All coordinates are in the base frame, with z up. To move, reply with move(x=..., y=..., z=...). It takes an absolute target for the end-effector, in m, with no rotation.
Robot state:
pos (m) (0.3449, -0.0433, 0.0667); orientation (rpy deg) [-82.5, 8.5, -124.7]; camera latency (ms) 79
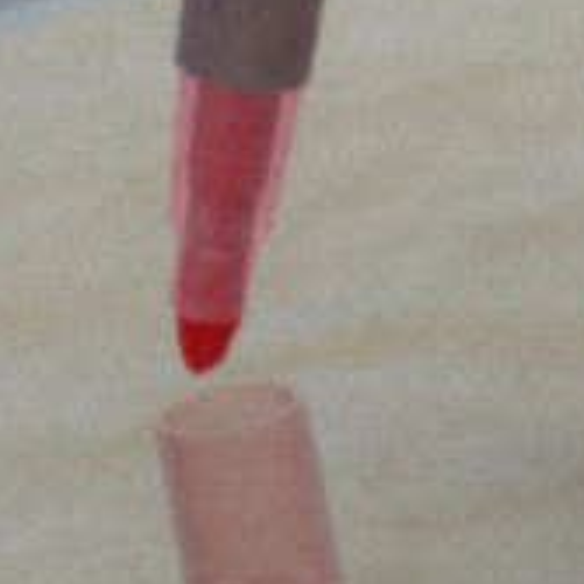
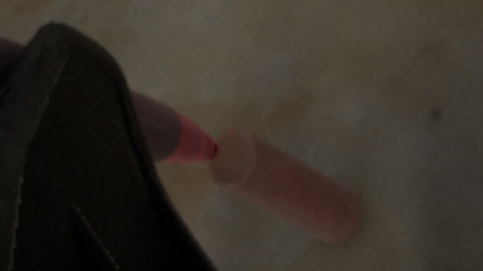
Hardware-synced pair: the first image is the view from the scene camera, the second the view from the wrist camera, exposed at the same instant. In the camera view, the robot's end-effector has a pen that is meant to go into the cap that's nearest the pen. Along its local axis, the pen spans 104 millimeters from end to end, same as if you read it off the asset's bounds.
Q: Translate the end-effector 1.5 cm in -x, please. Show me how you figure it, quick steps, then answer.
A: Now at (0.3449, -0.0433, 0.0667)
Move by (-0.0150, 0.0000, 0.0000)
x: 0.3449 - 0.0150 = 0.3299
y: -0.0433 + 0.0000 = -0.0433
z: 0.0667 + 0.0000 = 0.0667
Answer: move(x=0.3299, y=-0.0433, z=0.0667)

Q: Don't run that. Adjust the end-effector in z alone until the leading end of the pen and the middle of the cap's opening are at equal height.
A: move(x=0.3449, y=-0.0433, z=0.0630)

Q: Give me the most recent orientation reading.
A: [-82.5, 8.5, -124.7]
